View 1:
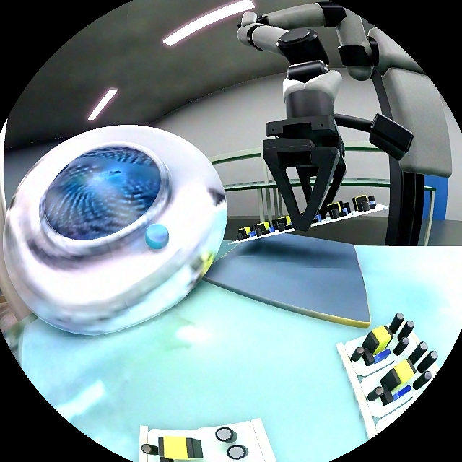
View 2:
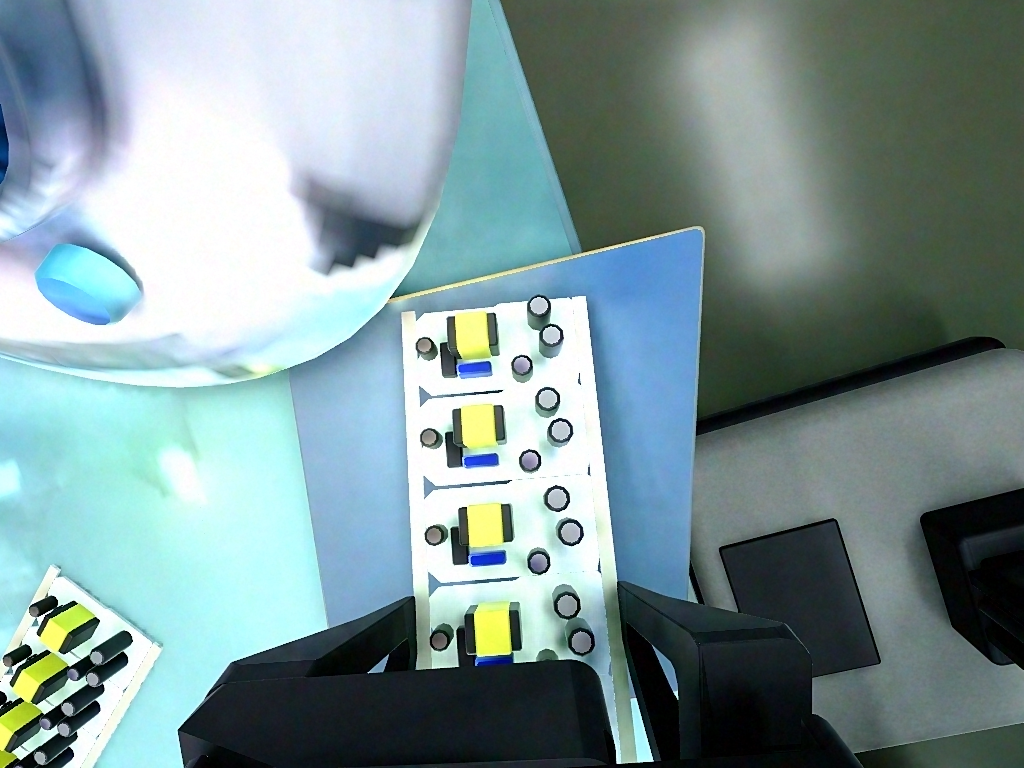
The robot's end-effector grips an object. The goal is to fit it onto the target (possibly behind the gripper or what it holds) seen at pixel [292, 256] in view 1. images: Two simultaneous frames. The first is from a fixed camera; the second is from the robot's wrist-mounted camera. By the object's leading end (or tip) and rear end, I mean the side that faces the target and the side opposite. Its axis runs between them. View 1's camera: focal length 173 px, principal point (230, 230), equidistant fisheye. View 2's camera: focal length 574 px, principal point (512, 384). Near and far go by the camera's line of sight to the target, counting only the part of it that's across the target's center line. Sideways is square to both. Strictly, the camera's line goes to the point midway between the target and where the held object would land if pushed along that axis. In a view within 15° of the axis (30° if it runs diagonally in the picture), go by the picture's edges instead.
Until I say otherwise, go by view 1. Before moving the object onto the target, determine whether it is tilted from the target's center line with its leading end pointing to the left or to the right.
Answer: Right
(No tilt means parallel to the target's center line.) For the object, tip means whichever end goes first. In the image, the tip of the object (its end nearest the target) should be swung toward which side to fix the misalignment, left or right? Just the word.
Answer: left
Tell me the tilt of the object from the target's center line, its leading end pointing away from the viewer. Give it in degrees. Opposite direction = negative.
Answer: -14
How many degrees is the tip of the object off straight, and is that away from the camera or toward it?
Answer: 14°, toward the camera
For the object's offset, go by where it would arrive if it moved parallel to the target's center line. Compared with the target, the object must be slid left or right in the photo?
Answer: Left
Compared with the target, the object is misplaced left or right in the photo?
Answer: Right
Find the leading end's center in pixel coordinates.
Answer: (303, 226)
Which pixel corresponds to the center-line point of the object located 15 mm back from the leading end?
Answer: (300, 213)
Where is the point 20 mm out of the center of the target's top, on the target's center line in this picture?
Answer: (292, 240)
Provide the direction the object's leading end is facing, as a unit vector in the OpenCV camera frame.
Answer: [0.26, 0.97, -0.01]
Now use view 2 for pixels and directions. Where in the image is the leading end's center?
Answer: (515, 584)
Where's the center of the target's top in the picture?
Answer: (505, 511)
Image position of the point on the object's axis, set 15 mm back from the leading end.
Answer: (513, 591)
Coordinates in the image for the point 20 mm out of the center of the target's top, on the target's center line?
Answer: (495, 530)
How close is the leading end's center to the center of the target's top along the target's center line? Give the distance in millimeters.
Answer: 35.8 mm
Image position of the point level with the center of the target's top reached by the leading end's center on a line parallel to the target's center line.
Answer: (529, 541)
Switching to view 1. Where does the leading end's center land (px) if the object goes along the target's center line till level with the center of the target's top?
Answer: (303, 254)
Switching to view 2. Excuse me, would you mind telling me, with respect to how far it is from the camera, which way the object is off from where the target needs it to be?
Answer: Too far from the camera
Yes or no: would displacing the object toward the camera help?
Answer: Yes
